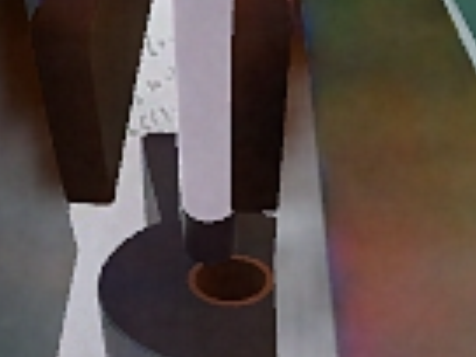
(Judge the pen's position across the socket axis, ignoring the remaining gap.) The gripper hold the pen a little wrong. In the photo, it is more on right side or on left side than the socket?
Left side
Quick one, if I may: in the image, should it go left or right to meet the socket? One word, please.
right
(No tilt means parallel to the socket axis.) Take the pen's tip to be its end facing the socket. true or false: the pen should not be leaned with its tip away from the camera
true
